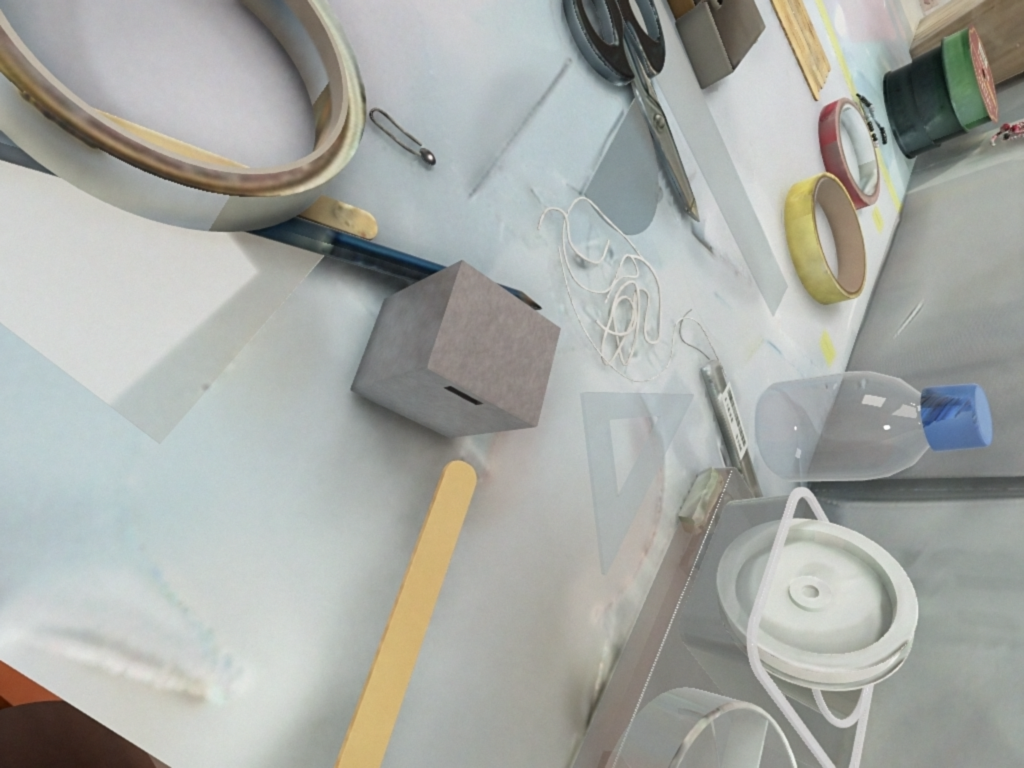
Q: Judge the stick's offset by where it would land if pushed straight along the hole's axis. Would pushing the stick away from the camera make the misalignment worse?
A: Yes
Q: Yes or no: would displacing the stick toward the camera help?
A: Yes
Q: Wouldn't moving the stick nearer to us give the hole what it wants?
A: Yes
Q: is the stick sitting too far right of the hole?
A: yes
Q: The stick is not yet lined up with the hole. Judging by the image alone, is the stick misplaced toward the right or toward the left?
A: Toward the right
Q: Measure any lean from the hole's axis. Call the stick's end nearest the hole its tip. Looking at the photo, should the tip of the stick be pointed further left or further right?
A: It should be pointed further left.
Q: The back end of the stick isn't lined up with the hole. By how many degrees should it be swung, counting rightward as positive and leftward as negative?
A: +4°
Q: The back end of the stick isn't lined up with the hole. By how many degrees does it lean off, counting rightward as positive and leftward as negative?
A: -4°
